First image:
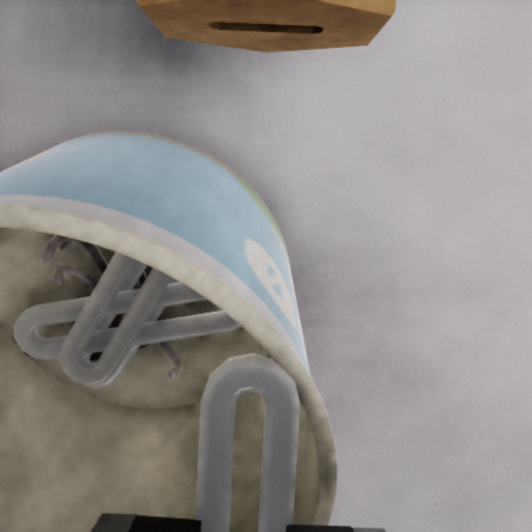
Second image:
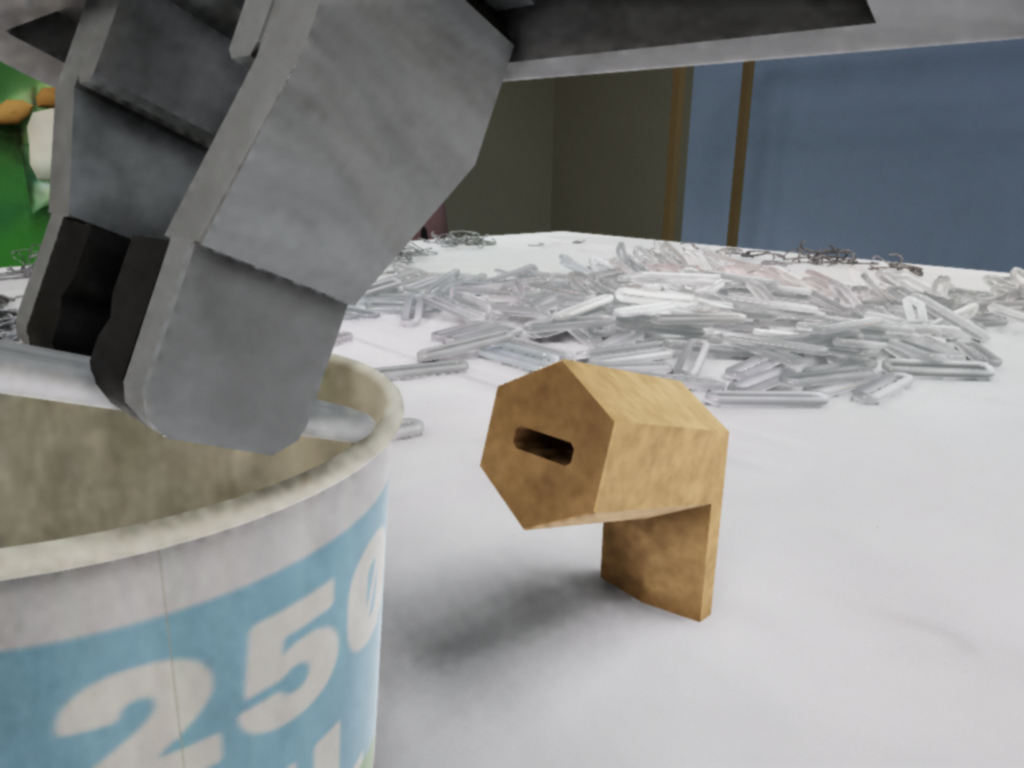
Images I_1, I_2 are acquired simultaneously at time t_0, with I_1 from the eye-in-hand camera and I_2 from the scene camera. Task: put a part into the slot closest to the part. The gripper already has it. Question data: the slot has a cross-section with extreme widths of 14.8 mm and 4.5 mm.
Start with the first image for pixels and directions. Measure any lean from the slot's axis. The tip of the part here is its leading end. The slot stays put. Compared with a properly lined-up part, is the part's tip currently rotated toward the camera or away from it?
The tip is rotated 5° away from the camera.
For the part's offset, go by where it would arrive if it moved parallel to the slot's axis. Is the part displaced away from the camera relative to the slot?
No
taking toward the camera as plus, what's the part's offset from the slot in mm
+2.0 mm
